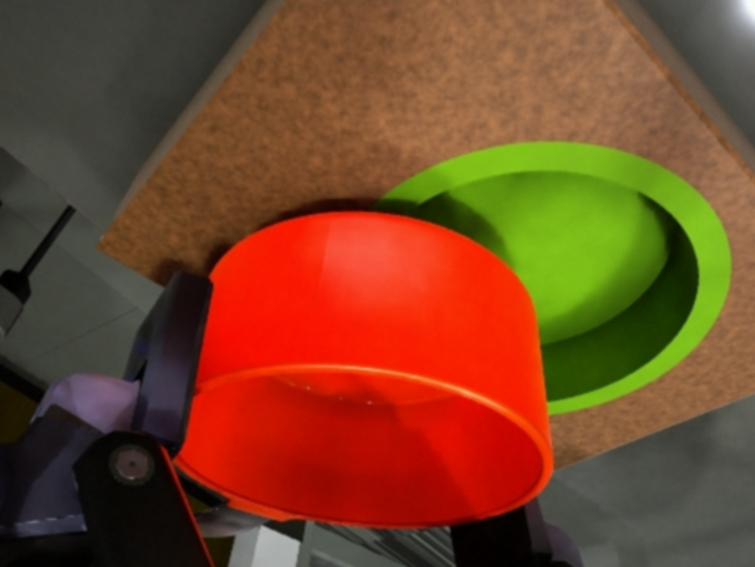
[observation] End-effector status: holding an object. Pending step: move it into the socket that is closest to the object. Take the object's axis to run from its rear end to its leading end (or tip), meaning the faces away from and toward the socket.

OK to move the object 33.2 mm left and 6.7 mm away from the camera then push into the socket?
Not yet. That move goes the wrong way. Tilt the object's rear end 7 degrees towards the camera, pivoting on its leading end. Shift the object 33.2 mm right and 6.7 mm away from the camera. Then push it straight in.
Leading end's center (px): (371, 320)
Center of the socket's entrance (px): (519, 309)
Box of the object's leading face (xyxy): [211, 206, 532, 396]
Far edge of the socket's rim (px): (507, 404)
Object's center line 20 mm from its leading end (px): (361, 402)
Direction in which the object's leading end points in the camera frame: [0.09, -0.80, 0.59]
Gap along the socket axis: 10.1 mm
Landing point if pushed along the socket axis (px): (374, 287)
